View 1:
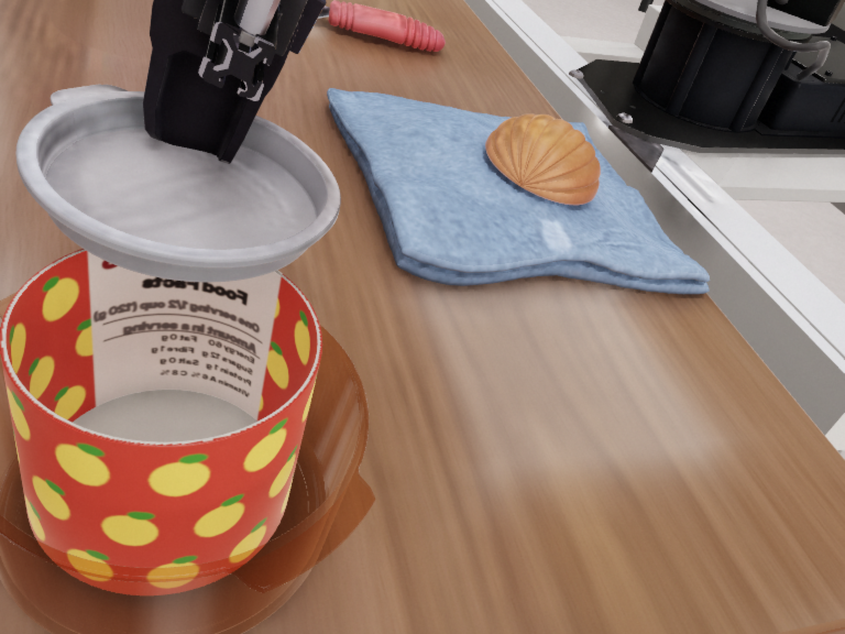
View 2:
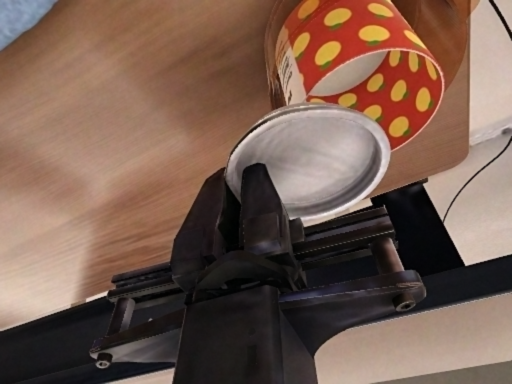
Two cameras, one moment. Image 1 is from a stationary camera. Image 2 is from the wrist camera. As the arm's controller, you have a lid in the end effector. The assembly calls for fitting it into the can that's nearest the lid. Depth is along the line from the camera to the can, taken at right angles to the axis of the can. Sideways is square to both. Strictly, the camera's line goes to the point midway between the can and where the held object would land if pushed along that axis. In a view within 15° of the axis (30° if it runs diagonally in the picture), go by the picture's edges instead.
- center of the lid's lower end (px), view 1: (188, 200)
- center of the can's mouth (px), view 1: (173, 325)
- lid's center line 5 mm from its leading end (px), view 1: (191, 181)
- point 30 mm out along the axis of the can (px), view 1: (178, 203)
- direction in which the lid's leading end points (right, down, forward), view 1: [-0.30, 0.74, 0.60]
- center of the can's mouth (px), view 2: (366, 116)
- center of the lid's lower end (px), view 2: (303, 159)
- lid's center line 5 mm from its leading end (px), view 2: (305, 168)
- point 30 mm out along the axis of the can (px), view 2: (392, 172)
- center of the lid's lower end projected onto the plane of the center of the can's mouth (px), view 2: (298, 140)
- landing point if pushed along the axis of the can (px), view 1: (186, 239)
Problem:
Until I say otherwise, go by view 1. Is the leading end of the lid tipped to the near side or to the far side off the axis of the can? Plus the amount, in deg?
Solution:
near side, 0.4°
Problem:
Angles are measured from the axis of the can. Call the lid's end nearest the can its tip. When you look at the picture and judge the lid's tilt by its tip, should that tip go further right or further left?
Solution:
The tip should go further right.
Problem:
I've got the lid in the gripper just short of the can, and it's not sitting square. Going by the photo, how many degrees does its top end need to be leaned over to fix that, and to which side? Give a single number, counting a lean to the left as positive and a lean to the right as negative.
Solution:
3.2°
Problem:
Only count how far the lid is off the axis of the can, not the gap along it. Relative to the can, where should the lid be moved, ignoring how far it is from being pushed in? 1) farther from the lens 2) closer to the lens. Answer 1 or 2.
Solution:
2
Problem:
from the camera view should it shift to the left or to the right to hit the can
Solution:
to the left
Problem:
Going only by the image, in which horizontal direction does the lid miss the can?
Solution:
Rightward
